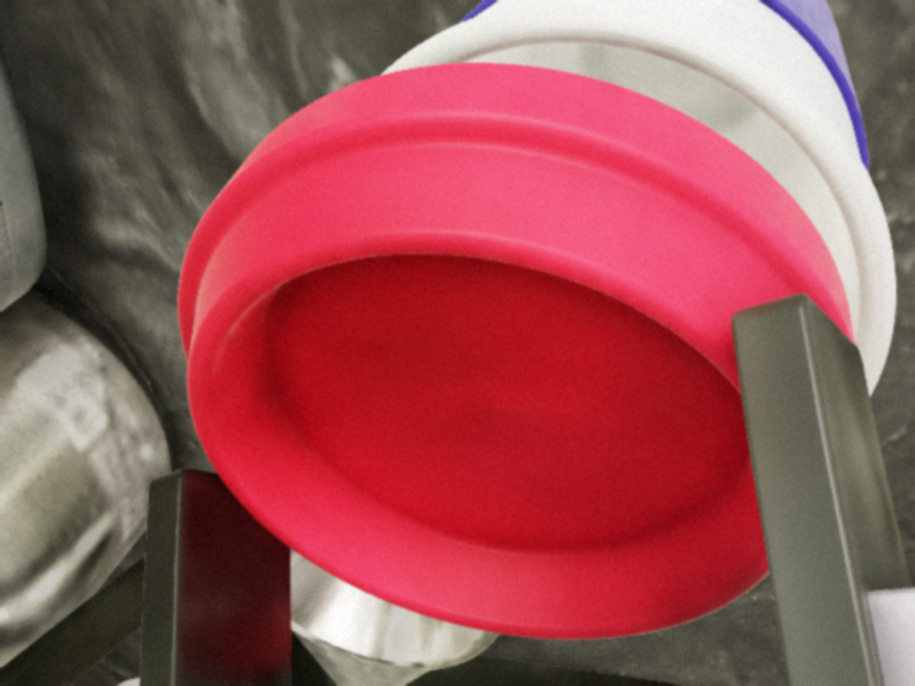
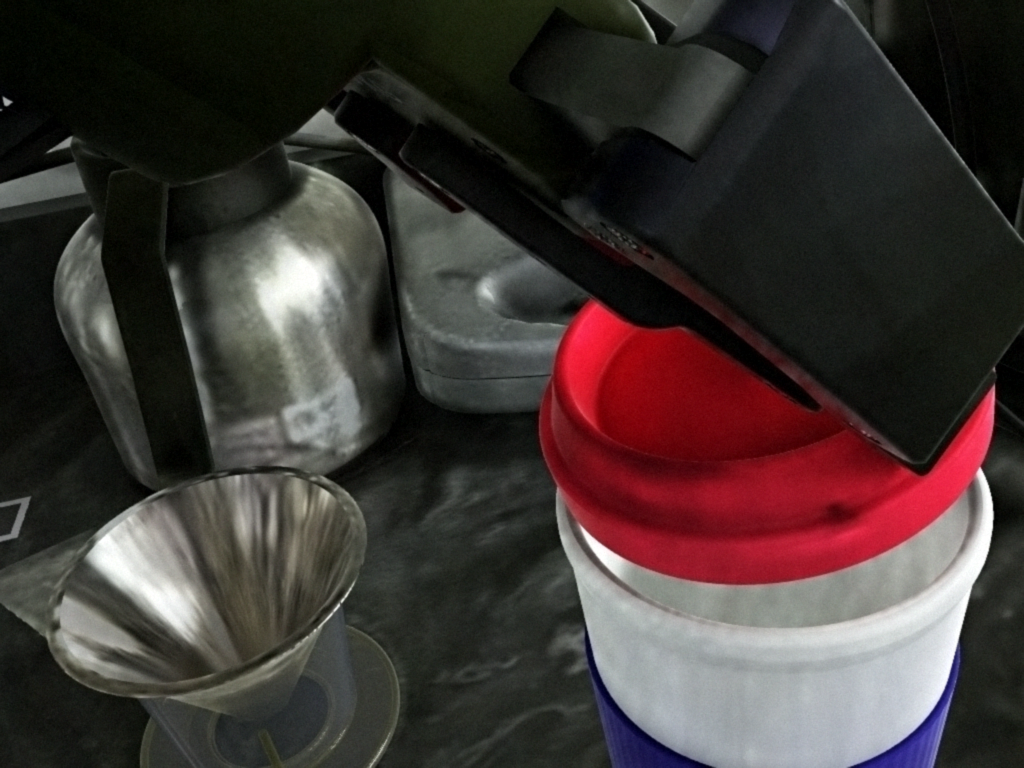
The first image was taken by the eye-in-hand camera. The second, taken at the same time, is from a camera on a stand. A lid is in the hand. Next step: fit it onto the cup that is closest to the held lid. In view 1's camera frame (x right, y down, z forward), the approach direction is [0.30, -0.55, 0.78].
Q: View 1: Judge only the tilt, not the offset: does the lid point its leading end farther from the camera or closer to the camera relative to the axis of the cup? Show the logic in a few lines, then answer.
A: If it were straight, the lid would be seen about 38° from end-on
It's seen about 46° from end-on
Its back end leans 46 - 38 = 8° farther from the camera, so its leading end points closer to the camera
Answer: closer

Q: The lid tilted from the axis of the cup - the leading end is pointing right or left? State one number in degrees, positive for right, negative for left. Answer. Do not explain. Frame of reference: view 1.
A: -7
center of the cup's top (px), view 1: (572, 313)
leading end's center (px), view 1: (511, 352)
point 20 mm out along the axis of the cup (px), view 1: (541, 390)
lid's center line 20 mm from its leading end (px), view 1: (482, 460)
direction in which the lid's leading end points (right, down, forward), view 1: [0.23, -0.69, 0.69]
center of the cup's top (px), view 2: (763, 480)
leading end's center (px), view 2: (759, 415)
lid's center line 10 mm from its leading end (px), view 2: (751, 380)
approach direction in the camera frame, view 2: [0.14, 0.82, 0.55]
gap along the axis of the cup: 12.8 mm
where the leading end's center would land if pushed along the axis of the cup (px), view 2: (759, 462)
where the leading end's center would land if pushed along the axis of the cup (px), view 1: (533, 306)

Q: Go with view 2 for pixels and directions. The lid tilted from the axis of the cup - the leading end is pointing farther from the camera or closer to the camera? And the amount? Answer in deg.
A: farther, 6°

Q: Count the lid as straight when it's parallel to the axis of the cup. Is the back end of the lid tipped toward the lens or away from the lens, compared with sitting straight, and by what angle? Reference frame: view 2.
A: Toward the lens, 6°
